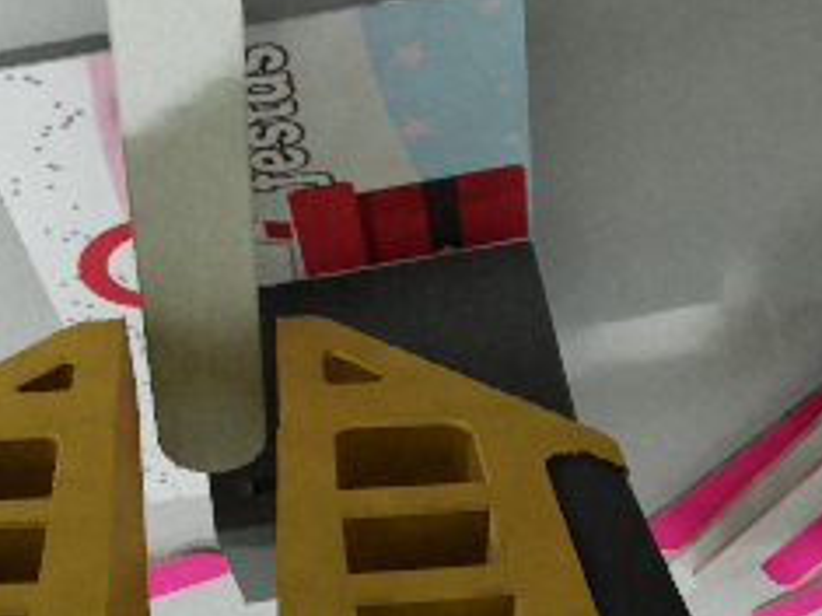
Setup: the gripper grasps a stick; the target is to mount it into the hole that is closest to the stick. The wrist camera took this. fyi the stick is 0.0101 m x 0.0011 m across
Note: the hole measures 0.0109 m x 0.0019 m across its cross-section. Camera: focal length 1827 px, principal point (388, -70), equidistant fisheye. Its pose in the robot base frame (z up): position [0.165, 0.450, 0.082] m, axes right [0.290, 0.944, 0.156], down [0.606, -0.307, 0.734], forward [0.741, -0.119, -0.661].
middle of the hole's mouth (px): (304, 477)
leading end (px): (215, 469)
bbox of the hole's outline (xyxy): [248, 458, 361, 495]
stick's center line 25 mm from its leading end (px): (197, 280)
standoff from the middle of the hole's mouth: 5 mm
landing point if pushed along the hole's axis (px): (224, 491)
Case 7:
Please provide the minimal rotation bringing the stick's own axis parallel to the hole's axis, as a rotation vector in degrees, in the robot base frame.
[3, 14, 7]
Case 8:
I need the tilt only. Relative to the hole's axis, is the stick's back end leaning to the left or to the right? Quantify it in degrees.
10° right
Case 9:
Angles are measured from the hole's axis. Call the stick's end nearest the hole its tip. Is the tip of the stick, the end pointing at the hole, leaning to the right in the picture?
No
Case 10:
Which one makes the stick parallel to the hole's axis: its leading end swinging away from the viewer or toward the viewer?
away
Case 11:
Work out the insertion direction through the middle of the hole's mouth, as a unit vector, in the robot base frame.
[0.98, -0.21, 0.00]
